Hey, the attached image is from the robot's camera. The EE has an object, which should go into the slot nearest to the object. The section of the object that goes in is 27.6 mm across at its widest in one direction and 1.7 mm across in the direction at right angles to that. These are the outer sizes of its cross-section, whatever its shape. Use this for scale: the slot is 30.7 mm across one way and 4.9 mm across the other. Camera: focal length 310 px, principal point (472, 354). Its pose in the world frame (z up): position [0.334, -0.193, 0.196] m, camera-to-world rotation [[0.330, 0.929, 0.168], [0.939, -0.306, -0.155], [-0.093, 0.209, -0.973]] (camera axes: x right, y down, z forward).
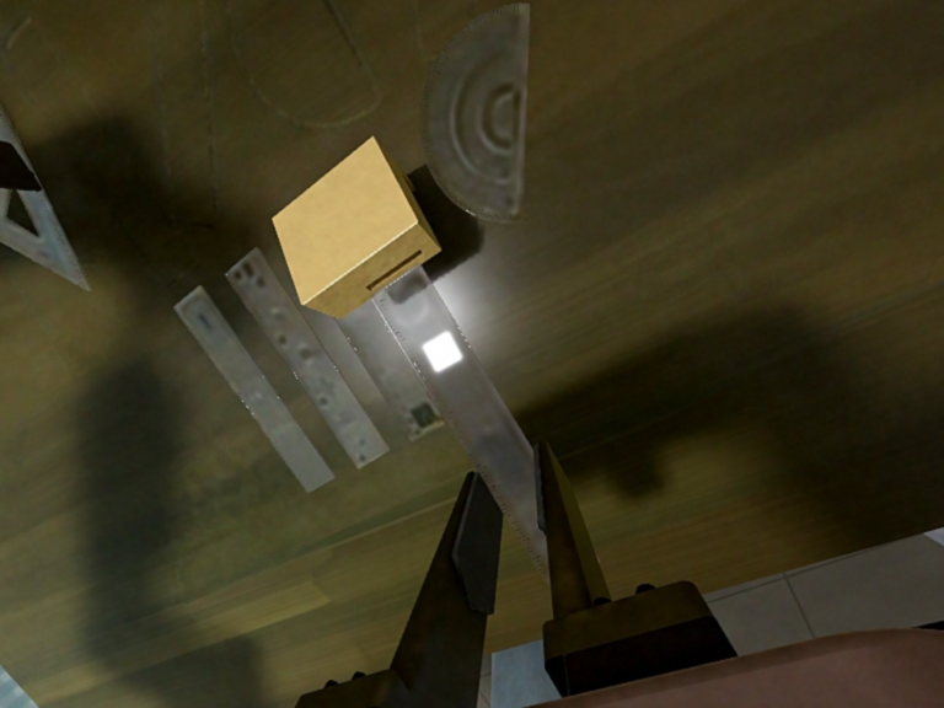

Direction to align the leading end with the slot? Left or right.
right
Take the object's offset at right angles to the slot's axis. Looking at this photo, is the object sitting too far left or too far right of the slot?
It's sitting too far left.
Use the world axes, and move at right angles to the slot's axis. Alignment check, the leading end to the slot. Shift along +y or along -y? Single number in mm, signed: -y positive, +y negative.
-1.6
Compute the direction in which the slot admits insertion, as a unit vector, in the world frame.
[-0.89, -0.19, -0.42]
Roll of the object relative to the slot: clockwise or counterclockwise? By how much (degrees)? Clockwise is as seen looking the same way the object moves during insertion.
counterclockwise, 0.3°
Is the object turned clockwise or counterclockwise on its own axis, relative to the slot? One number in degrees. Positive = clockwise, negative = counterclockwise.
-0.3
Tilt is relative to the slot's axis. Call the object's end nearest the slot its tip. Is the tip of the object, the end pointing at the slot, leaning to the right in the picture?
No
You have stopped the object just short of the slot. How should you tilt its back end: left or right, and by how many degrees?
Left, 6.4°
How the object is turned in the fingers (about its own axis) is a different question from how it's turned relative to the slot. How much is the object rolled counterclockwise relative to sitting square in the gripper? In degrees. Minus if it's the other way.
-1.4
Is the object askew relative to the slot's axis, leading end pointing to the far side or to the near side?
near side
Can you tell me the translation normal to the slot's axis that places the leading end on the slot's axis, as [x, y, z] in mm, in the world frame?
[-0.4, 1.6, 0.0]
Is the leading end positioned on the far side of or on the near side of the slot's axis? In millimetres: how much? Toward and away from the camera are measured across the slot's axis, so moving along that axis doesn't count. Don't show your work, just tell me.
far side, 0.5 mm
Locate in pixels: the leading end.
(394, 279)
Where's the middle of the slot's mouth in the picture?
(394, 271)
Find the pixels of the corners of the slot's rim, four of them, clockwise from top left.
(364, 287), (419, 249), (425, 254), (371, 291)
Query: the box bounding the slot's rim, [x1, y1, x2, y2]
[364, 249, 425, 291]
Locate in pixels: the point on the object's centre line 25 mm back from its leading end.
(423, 326)
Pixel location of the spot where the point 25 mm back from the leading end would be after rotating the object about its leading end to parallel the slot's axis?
(415, 325)
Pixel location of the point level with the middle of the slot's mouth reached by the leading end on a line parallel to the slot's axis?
(391, 273)
